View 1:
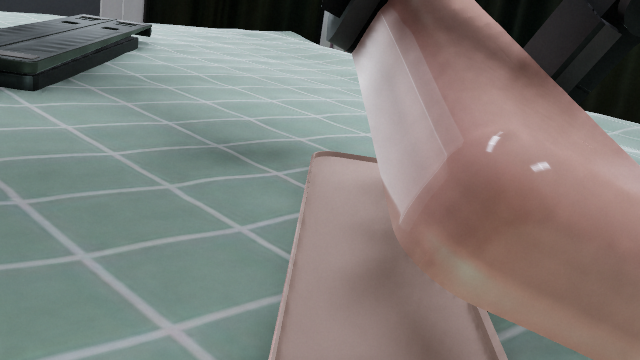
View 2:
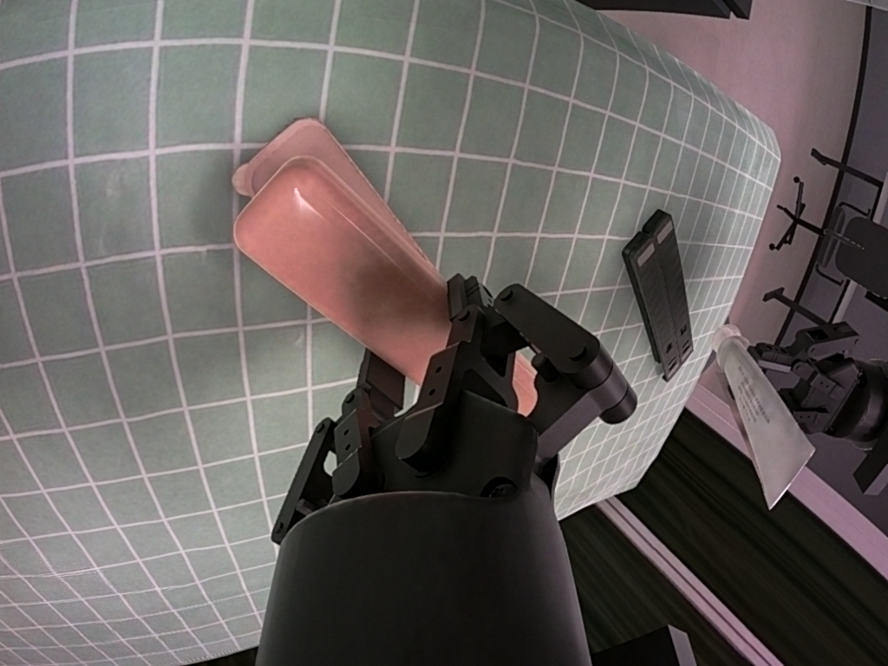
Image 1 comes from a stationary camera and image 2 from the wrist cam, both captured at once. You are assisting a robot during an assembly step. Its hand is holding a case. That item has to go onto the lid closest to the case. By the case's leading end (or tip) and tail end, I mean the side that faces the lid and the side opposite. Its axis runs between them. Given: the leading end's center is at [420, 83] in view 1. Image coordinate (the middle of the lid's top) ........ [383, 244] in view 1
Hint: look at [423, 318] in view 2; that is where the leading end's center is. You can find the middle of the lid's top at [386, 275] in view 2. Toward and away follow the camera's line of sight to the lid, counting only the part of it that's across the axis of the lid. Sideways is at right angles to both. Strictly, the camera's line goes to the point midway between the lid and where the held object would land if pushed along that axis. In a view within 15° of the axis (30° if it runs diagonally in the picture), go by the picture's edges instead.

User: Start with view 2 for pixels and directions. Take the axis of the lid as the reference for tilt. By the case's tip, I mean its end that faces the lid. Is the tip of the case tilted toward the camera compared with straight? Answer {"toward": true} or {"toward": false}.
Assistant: {"toward": false}
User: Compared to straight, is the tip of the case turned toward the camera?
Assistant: No
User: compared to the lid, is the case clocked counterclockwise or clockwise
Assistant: counterclockwise
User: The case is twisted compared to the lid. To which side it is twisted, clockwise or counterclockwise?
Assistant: Counterclockwise
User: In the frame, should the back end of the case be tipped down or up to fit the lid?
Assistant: up
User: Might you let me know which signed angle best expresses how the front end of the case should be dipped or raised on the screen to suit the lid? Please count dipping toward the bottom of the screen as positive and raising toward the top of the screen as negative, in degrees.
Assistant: +21°
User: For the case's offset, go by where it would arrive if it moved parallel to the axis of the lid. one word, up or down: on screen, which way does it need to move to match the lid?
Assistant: up
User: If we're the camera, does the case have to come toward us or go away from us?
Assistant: toward us
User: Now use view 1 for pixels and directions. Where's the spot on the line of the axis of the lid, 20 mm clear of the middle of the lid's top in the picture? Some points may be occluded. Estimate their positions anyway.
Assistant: [396, 175]
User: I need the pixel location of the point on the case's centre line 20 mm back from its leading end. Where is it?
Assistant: [465, 17]
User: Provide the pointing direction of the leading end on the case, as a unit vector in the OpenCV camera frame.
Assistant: [-0.50, 0.77, 0.40]
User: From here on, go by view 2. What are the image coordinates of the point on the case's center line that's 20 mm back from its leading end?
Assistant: [427, 345]
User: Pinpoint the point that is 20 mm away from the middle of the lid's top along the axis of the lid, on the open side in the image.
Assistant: [401, 290]
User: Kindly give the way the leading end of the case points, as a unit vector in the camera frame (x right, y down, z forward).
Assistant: [-0.12, -0.63, 0.77]
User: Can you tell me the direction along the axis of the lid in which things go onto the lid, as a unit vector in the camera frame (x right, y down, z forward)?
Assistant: [-0.50, -0.50, 0.71]
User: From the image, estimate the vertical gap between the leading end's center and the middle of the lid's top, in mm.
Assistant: 44.8 mm
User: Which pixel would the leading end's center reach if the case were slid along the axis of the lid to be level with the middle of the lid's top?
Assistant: [386, 280]
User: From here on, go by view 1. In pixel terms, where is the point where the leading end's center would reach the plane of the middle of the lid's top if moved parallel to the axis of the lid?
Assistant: [390, 241]
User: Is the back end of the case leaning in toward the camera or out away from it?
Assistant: toward
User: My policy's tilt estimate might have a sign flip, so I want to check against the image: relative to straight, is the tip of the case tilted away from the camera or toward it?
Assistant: The tip is tilted away from the camera.
